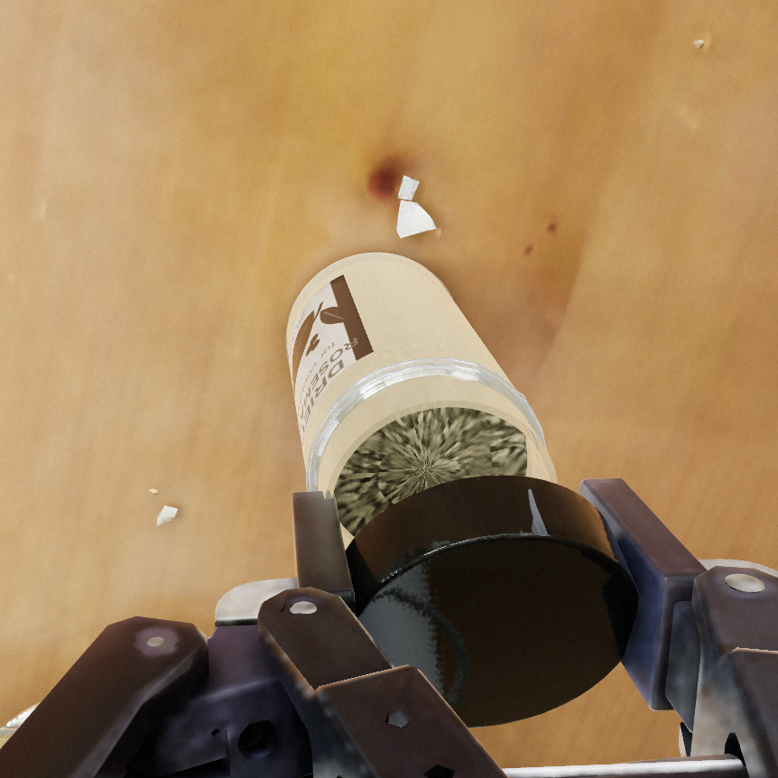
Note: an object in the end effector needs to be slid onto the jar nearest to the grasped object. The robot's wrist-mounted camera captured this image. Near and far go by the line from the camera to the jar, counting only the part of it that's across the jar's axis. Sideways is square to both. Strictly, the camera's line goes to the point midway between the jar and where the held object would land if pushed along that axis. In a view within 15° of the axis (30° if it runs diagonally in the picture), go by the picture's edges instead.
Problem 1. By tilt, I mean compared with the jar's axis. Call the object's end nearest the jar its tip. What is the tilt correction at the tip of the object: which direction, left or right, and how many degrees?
Left, 5°

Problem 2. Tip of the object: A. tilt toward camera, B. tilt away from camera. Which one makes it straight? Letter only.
B

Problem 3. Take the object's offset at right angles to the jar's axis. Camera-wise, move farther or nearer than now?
Nearer
